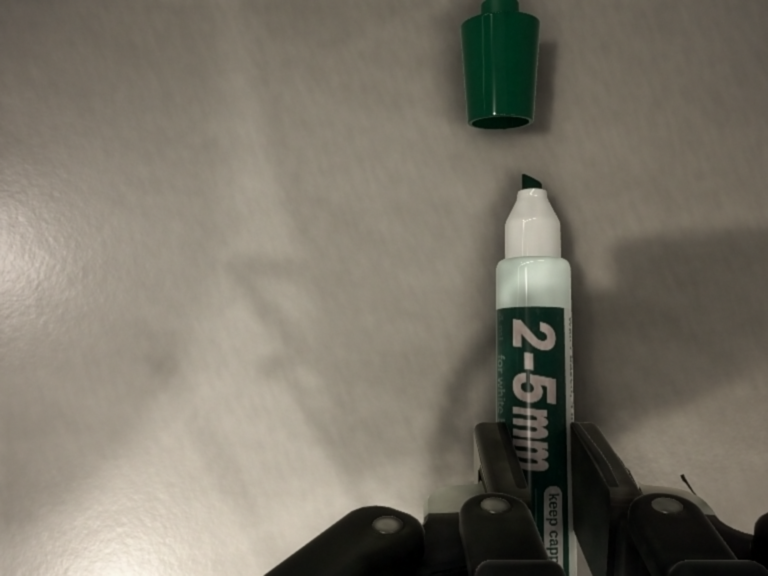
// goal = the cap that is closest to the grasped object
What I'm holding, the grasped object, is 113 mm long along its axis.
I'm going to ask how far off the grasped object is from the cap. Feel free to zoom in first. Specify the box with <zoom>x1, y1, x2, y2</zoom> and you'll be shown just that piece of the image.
<zoom>390, 50, 650, 310</zoom>
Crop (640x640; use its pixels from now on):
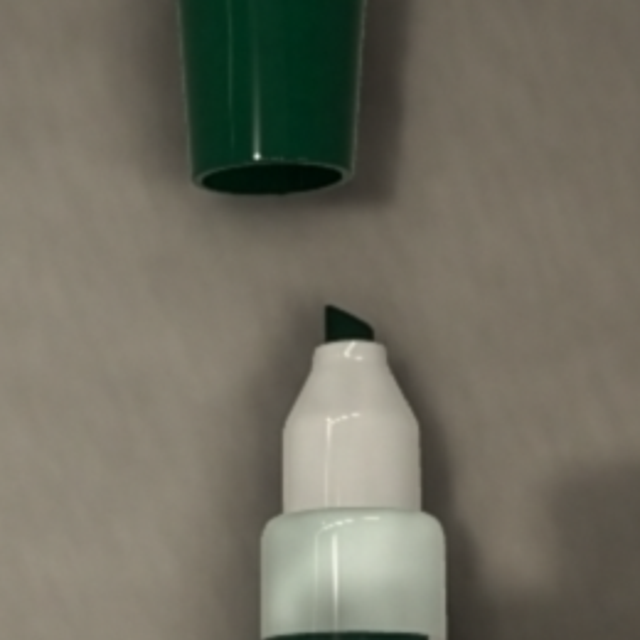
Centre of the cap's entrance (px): (271, 179)
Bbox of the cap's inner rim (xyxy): [201, 163, 342, 194]
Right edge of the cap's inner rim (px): (343, 176)
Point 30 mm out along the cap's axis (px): (273, 492)
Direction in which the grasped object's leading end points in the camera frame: [0.01, -0.99, 0.13]

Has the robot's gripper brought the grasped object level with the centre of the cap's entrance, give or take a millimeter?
No
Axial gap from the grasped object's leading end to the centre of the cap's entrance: 0.0112 m
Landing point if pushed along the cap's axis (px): (338, 190)
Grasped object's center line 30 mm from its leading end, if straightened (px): (340, 607)

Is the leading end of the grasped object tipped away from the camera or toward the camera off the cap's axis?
Away

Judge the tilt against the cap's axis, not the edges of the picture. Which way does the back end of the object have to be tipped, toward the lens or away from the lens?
Away from the lens

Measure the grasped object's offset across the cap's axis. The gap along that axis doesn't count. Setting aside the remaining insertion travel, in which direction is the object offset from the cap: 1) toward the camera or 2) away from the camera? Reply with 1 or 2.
2

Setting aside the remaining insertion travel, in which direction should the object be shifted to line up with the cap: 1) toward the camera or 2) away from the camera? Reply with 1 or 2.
1
